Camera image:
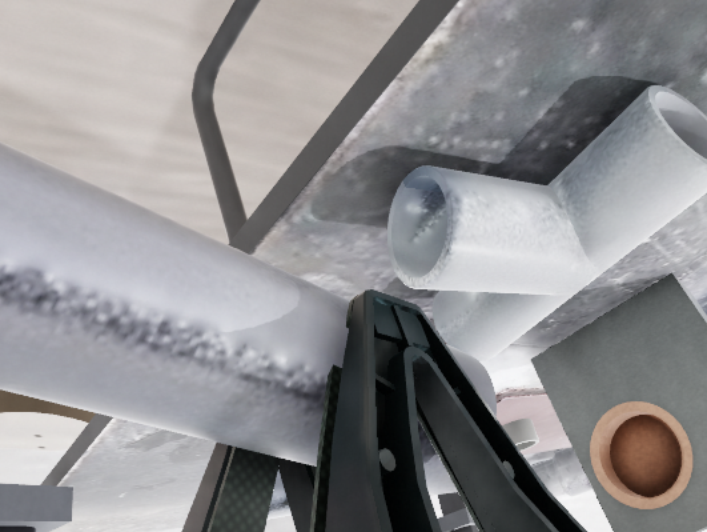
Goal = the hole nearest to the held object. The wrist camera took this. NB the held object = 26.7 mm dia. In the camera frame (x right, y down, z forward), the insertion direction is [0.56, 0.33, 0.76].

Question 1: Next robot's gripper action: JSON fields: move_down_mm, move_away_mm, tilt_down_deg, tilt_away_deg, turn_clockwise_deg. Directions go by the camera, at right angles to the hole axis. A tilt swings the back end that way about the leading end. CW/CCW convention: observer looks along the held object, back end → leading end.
{"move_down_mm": 0.3, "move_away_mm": -0.2, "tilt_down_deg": 7, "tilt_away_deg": -13, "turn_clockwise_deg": 0}
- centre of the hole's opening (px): (639, 453)
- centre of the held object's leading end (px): (443, 420)
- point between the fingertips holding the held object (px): (336, 355)
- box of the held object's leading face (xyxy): [395, 352, 497, 494]
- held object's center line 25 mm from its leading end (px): (343, 385)
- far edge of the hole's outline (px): (599, 447)
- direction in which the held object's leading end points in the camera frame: [0.70, 0.42, 0.58]
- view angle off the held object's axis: 45°
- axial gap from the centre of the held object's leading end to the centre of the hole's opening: 127.0 mm
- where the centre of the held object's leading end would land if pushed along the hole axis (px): (638, 452)
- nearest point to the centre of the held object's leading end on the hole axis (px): (444, 422)
